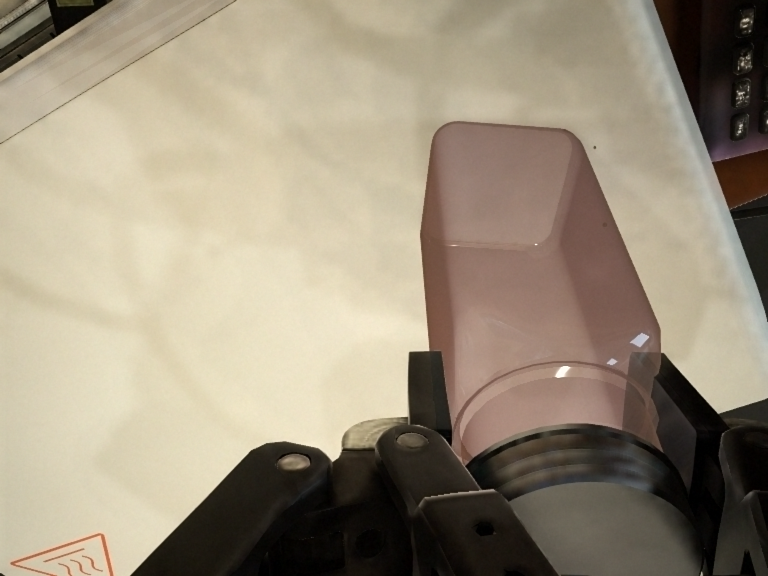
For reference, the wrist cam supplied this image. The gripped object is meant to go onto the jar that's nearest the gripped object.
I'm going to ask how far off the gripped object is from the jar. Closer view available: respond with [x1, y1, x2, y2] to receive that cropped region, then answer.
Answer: [338, 146, 768, 576]
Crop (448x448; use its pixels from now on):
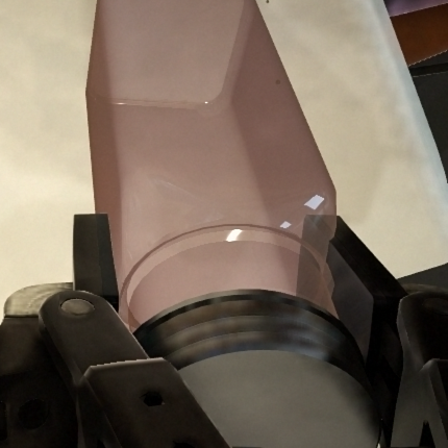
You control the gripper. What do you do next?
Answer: Swing the gripped object's rear end 2 degrees left and 8 degrees away from the camera, pivoting on its leading end. Shift the gripped object 1.8 mm right. Then push it straight on.
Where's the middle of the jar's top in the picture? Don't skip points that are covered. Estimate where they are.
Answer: (238, 357)
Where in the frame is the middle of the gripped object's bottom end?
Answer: (233, 386)
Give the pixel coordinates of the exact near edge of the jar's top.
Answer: (226, 288)
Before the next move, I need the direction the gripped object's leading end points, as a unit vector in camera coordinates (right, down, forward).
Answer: [0.03, -0.51, 0.86]
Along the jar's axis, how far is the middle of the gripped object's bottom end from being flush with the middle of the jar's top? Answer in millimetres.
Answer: 5.5 mm
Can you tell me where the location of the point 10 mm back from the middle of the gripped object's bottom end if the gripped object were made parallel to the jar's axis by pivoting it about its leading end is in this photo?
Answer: (242, 439)
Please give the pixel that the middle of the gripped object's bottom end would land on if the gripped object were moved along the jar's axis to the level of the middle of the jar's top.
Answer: (228, 360)
